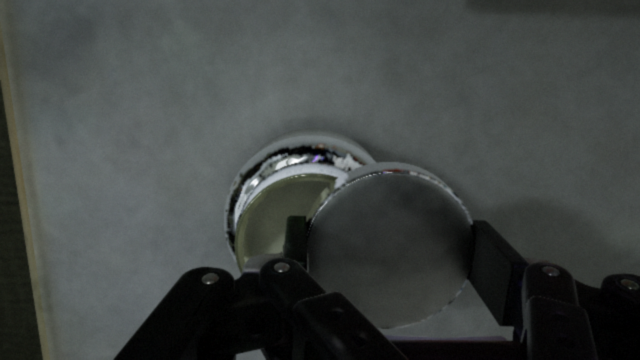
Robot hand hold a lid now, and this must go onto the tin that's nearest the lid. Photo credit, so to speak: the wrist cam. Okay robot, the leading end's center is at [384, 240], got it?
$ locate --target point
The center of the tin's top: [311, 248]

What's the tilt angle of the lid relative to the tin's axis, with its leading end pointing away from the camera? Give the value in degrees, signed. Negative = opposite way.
-1
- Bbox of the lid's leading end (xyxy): [303, 161, 466, 312]
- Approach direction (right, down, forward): [-0.02, -0.26, 0.97]
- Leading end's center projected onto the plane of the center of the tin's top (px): [384, 240]
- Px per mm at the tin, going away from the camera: 2.4
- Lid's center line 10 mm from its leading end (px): [389, 252]
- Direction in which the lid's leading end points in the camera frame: [-0.02, -0.28, 0.96]
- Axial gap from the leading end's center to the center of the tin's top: 1 mm
